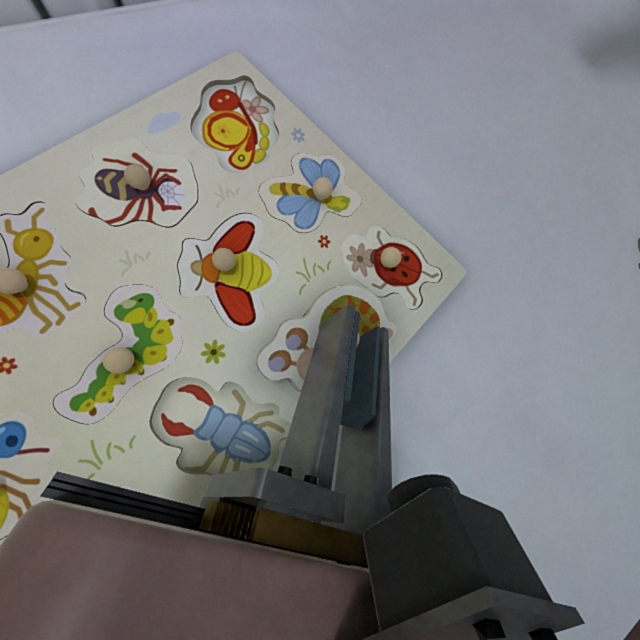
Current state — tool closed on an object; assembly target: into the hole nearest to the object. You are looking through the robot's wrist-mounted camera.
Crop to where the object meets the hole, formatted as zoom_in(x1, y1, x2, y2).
zoom_in(220, 250, 430, 460)
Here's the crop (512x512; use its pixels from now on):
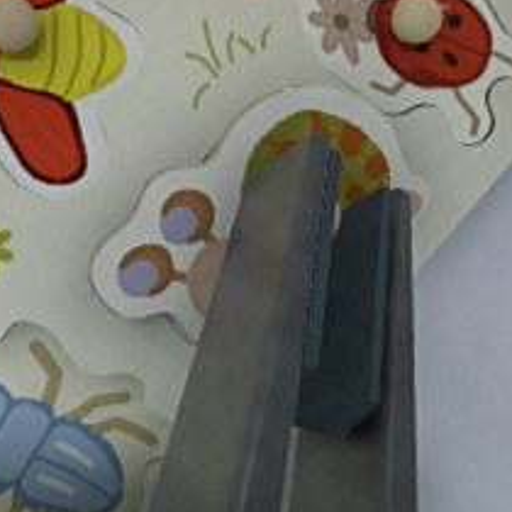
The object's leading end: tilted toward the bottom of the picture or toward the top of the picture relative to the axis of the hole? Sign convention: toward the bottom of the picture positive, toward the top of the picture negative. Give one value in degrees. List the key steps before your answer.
Leading end at (267, 226)
10 mm back along its center line: (286, 238)
If it were straight, that would be at (277, 220)
The difference has a component of 17.6 px toward the bottom of the picture
At about 5.02 px/mm, that's 17.6 / 5.02 = 3.5 mm
Its back end leans asin(3.5 / 10) = 20° that way, so its leading end points toward the top of the picture
Final answer: -20
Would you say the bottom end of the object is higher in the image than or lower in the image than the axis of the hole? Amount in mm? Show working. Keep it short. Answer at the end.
Leading end at (267, 226), hole at (251, 242)
Gap along the axis ≈ 17.8 mm
Pushed straight in, it lands at (251, 237)
Its miss has a component of 5.3 px toward the top of the picture
Scale that way ≈ 4.22 px/mm
Offset = 5.3 / 4.22 = 1.3 mm
Final answer: 1.3 mm higher
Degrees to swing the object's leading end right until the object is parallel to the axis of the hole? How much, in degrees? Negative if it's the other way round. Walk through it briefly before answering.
Leading end at (267, 226)
10 mm back along its center line: (286, 238)
If it were straight, that would be at (277, 220)
The difference has a component of 9.2 px right
At about 4.92 px/mm, that's 9.2 / 4.92 = 1.9 mm
Its back end leans asin(1.9 / 10) = 11° that way, so its leading end points left
Final answer: 11
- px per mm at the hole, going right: 4.2
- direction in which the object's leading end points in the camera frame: [-0.34, -0.15, 0.93]
